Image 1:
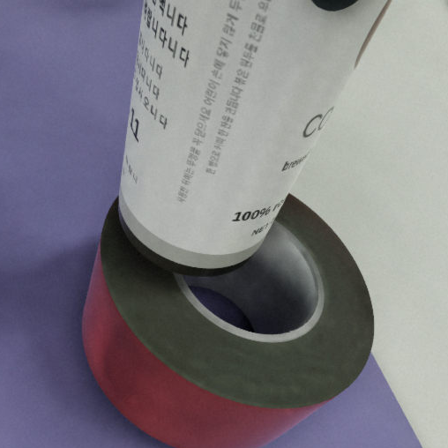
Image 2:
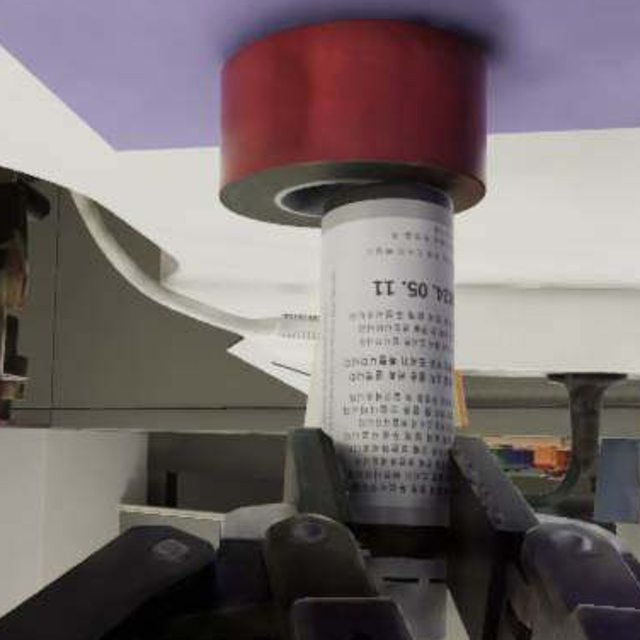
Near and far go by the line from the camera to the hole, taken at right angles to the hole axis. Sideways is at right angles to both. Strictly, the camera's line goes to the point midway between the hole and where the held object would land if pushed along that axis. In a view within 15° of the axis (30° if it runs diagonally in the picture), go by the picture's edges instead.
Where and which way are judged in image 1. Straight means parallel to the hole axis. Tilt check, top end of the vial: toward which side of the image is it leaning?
Left
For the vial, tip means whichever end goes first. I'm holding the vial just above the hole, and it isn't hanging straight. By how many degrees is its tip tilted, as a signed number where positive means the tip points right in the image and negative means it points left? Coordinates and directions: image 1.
5.0°
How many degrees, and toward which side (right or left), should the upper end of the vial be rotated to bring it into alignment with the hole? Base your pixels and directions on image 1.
5.0° to the right
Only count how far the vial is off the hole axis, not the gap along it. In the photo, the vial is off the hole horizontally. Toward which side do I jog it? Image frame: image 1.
The right side
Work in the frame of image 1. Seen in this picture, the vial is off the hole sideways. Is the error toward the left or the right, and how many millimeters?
Toward the left, 12.7 mm
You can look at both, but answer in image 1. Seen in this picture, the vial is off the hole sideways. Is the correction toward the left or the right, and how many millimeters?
Toward the right, 12.7 mm
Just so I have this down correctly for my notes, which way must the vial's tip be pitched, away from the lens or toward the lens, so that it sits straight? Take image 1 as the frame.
Toward
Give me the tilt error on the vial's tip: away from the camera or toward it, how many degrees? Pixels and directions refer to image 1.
Away from the camera, 3.7°
